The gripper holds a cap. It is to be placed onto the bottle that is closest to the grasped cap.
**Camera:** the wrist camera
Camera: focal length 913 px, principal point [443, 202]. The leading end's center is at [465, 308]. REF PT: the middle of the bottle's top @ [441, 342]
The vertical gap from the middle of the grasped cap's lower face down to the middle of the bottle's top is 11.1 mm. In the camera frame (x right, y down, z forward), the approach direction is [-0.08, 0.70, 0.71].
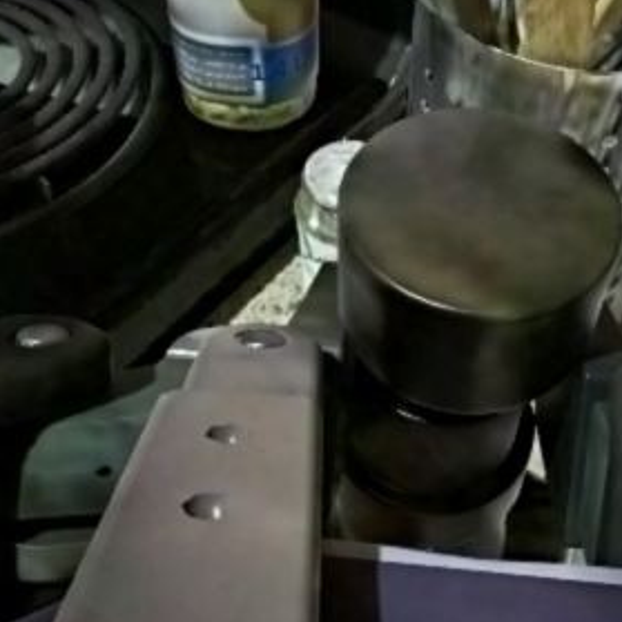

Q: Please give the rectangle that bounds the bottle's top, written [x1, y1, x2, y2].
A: [348, 270, 534, 424]
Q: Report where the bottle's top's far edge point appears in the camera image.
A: [453, 270]
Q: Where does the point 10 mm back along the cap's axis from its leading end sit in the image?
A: [473, 254]
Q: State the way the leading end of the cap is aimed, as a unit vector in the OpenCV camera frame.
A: [-0.08, 0.68, 0.73]
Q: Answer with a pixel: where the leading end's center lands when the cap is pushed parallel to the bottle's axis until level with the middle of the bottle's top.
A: [456, 361]
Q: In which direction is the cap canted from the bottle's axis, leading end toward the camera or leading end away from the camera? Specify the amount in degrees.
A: 1° away
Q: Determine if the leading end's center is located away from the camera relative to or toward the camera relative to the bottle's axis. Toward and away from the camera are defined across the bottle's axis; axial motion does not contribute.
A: toward
